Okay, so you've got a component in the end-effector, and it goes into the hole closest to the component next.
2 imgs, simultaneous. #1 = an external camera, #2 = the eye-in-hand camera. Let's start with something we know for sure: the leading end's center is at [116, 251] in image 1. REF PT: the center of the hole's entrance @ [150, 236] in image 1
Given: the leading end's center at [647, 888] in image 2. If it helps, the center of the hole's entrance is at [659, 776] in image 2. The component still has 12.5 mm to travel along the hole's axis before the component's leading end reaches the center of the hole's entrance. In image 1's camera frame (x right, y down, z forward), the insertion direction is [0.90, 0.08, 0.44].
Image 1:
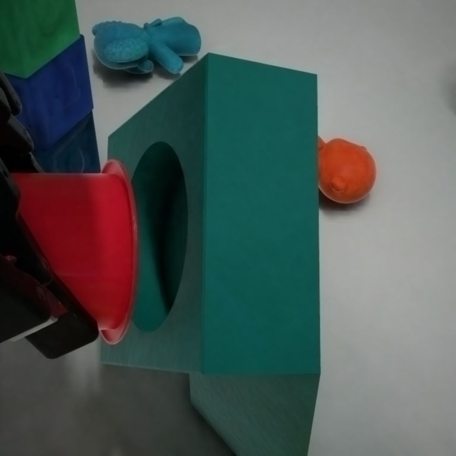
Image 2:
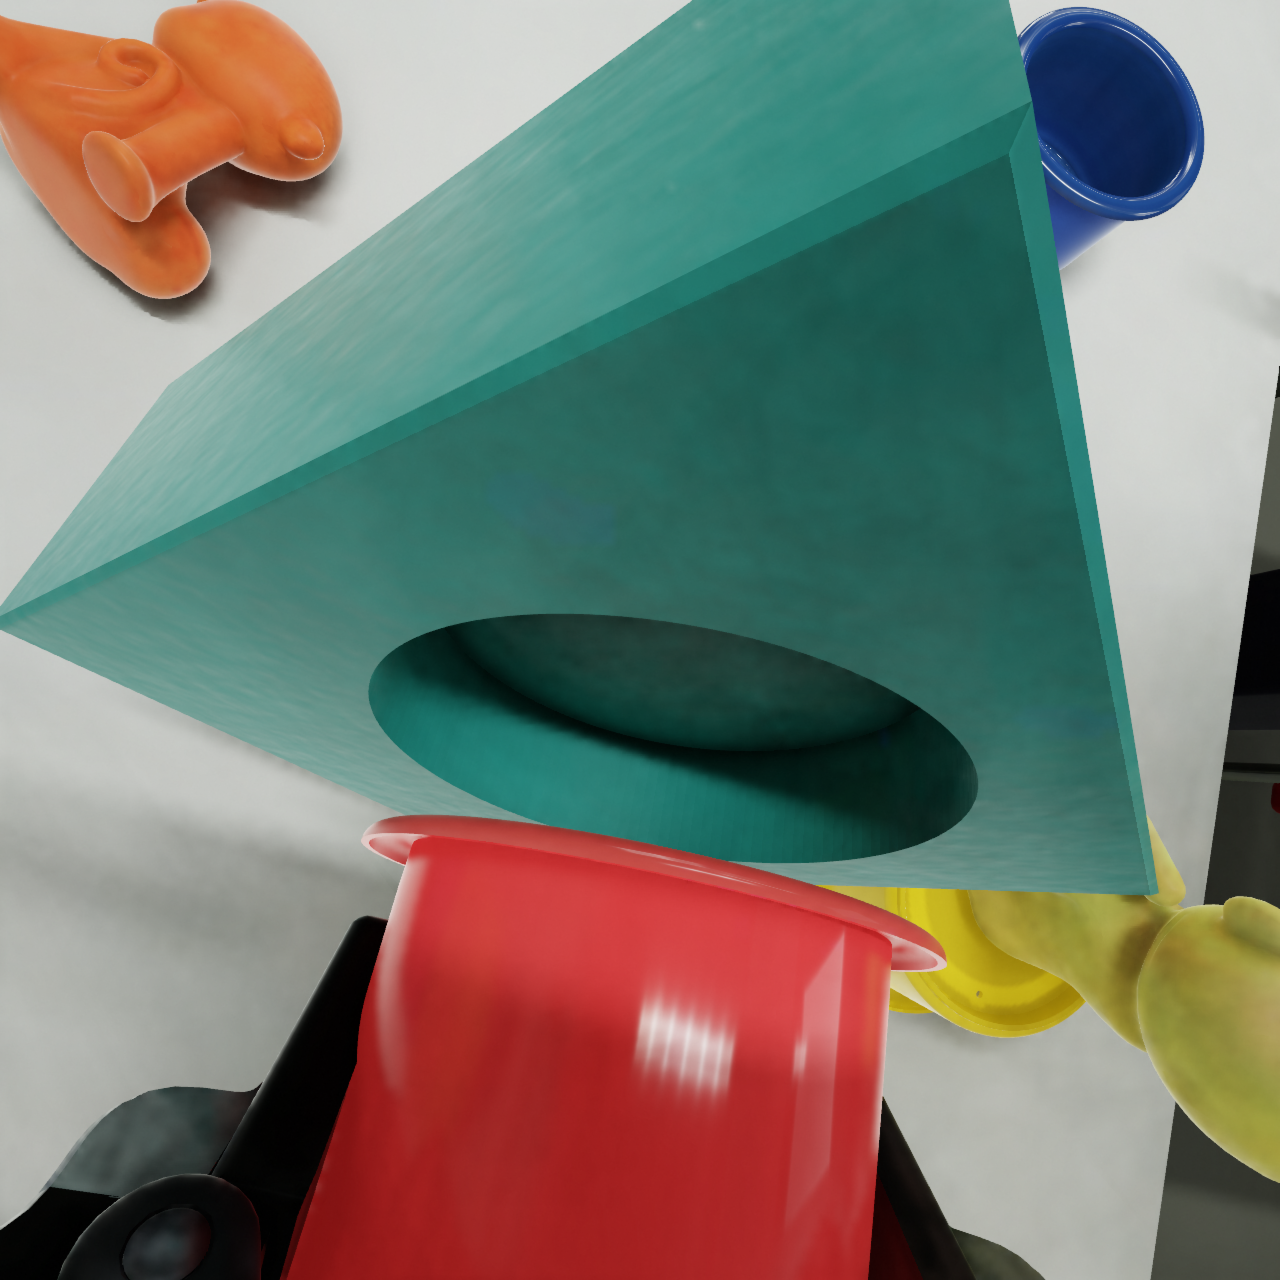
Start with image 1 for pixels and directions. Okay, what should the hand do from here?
Tilt the component's back end 3.7° up in the image and 3.6° toward the camera, pivoting on its leading end. Move the component 6.6 mm up in the image and 2.3 mm toward the camera. Then guide it straight in.
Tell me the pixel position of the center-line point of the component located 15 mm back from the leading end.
[76, 251]
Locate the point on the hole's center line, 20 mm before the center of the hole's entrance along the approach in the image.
[100, 232]
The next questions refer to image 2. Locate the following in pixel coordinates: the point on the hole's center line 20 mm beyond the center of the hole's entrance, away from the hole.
[631, 941]
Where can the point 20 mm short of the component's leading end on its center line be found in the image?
[613, 1066]
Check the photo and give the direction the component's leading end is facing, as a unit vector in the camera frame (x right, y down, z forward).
[0.20, -0.88, 0.43]
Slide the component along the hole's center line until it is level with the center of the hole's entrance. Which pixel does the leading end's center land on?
[662, 795]
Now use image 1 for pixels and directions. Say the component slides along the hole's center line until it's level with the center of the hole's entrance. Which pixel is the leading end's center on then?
[146, 253]
